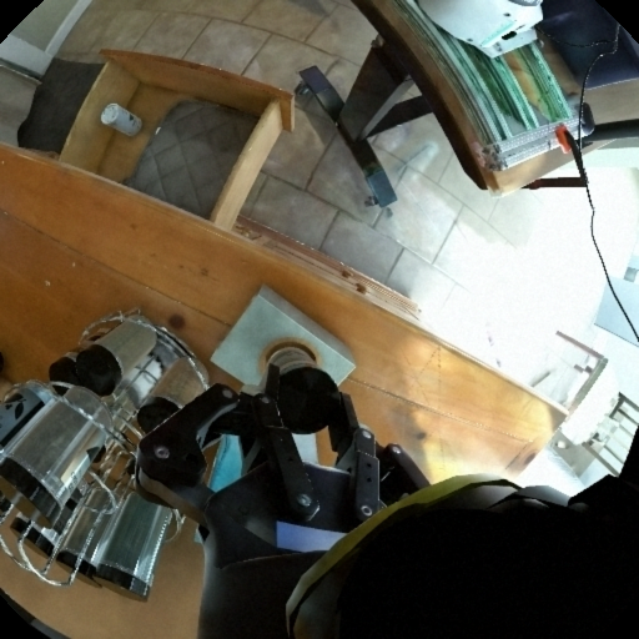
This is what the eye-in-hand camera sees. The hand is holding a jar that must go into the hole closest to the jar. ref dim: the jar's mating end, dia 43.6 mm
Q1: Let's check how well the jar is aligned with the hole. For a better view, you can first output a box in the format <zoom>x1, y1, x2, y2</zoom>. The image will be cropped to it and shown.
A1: <zoom>220, 300, 400, 480</zoom>
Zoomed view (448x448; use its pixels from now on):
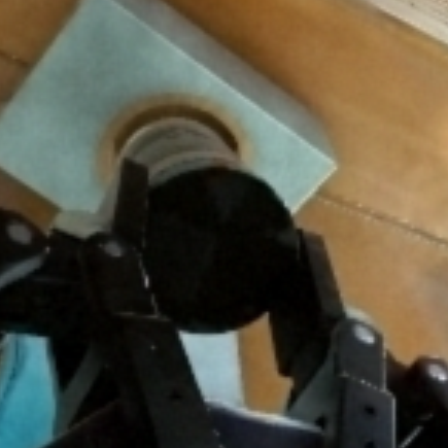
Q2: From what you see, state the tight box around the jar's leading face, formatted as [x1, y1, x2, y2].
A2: [115, 118, 231, 231]
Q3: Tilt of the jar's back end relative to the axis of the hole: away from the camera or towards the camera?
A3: Towards
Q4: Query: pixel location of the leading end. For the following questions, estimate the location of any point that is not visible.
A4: [174, 175]
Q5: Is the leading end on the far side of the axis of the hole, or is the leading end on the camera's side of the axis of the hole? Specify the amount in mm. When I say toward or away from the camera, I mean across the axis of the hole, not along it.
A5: Far side, 0.5 mm
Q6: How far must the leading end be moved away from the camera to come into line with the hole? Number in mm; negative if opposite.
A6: -0.5
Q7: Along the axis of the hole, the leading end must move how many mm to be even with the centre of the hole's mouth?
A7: 7.1 mm
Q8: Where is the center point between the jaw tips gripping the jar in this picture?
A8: [208, 224]
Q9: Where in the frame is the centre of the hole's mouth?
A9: [175, 165]
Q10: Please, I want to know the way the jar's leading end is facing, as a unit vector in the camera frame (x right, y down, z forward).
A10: [-0.20, -0.05, 0.98]
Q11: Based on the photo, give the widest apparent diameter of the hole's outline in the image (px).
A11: 133 px
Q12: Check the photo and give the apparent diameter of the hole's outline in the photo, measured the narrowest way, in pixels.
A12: 116 px
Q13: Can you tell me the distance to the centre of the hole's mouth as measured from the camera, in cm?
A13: 26.9 cm
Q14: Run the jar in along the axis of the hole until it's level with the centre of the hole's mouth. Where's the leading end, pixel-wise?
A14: [174, 166]
